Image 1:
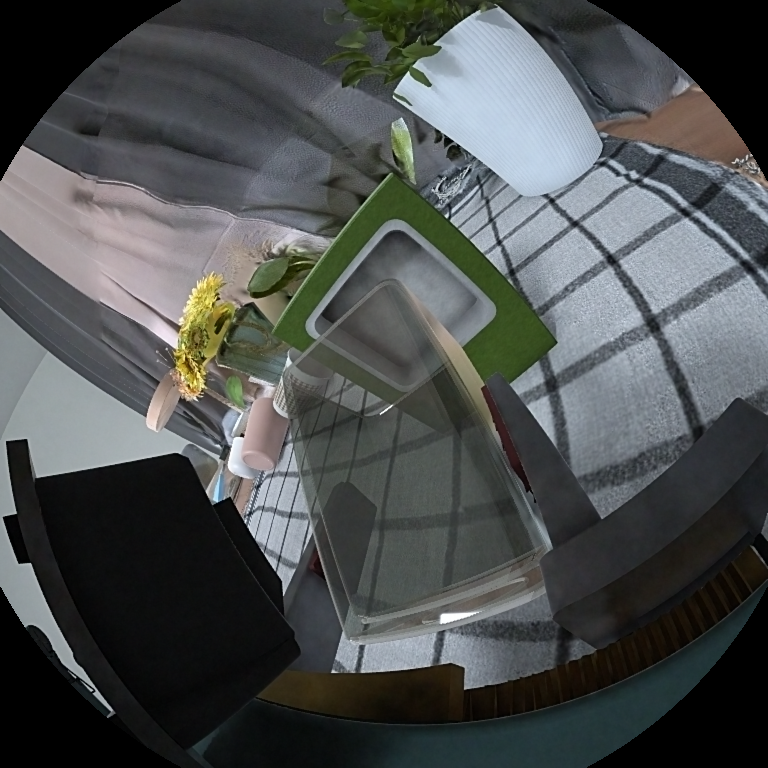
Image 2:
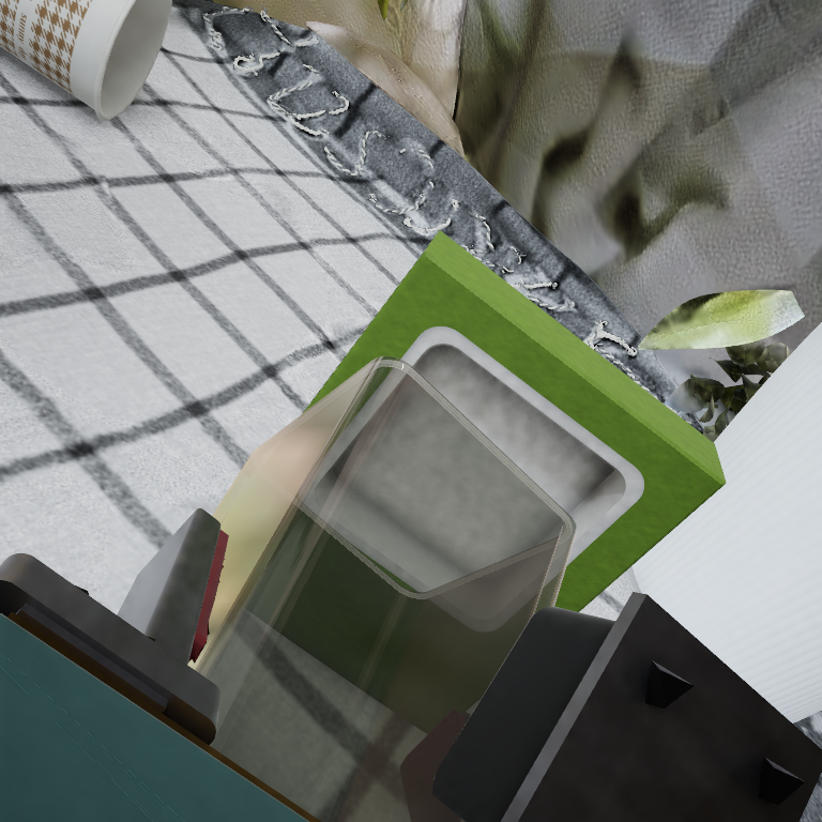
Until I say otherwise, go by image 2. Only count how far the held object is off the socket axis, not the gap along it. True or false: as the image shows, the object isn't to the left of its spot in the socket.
False

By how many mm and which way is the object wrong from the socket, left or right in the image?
13.0 mm left

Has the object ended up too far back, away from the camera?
No

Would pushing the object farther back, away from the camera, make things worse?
No

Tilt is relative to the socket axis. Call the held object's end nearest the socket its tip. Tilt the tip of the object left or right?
Left

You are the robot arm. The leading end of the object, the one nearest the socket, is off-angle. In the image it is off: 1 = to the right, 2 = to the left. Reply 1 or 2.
1

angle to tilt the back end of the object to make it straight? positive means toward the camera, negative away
+18°

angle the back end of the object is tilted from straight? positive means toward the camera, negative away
-18°

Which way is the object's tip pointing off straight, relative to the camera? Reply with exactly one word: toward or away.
toward

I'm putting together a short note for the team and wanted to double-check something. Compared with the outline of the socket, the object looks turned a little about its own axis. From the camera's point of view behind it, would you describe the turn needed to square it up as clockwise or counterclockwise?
Counterclockwise

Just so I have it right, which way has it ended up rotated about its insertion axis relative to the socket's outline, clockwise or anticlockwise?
Clockwise
